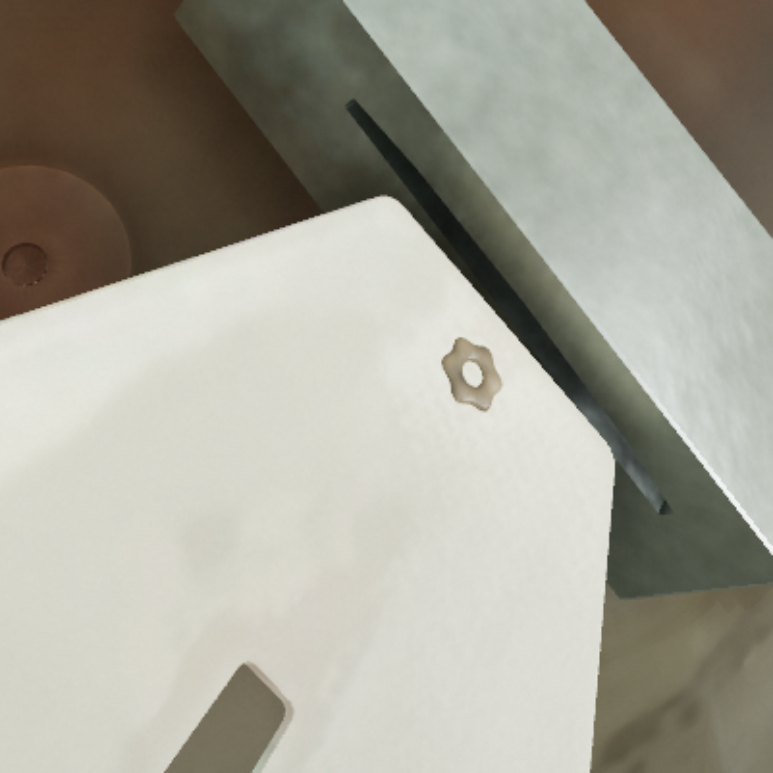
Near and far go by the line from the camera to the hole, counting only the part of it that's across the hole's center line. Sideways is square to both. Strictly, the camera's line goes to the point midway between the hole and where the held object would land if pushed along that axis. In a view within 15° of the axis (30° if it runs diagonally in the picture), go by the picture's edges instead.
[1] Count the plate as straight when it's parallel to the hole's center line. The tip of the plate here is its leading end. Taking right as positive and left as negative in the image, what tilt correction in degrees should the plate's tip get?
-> 7°
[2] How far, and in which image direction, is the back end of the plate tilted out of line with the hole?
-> 7° to the right
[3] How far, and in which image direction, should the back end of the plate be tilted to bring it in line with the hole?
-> 7° to the left
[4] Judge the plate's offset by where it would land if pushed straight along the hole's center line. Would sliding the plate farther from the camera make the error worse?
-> No
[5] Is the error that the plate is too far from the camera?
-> No
